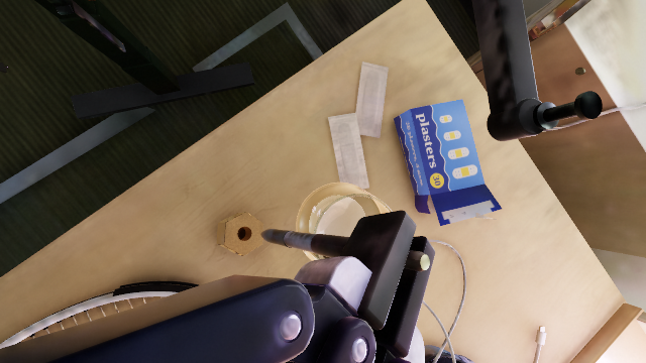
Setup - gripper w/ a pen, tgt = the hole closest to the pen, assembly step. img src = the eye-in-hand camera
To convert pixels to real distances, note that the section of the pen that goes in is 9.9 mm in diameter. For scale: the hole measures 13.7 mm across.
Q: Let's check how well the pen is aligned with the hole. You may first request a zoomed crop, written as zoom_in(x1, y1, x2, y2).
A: zoom_in(200, 190, 310, 300)
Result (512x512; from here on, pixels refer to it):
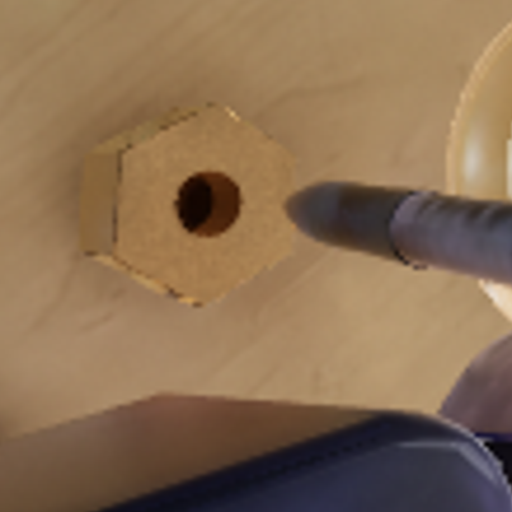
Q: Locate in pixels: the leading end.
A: (286, 205)
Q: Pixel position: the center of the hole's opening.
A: (209, 203)
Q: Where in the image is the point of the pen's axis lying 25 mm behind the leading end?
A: (346, 215)
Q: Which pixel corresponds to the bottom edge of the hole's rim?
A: (207, 237)
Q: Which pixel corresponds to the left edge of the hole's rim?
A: (174, 203)
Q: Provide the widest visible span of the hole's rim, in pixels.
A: 68 px
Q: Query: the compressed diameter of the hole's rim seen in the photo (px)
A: 64 px
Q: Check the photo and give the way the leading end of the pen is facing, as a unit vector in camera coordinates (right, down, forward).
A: [-0.54, 0.11, 0.83]
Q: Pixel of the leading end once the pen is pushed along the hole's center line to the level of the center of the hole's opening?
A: (190, 199)
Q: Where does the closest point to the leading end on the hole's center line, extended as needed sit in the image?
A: (308, 210)
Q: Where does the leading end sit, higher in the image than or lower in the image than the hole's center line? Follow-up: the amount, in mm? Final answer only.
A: Higher, 0.8 mm
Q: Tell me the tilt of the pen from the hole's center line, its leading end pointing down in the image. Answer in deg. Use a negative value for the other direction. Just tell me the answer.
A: -2
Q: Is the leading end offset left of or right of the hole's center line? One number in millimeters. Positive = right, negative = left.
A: -3.8
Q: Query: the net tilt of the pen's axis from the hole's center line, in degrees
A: 3 degrees
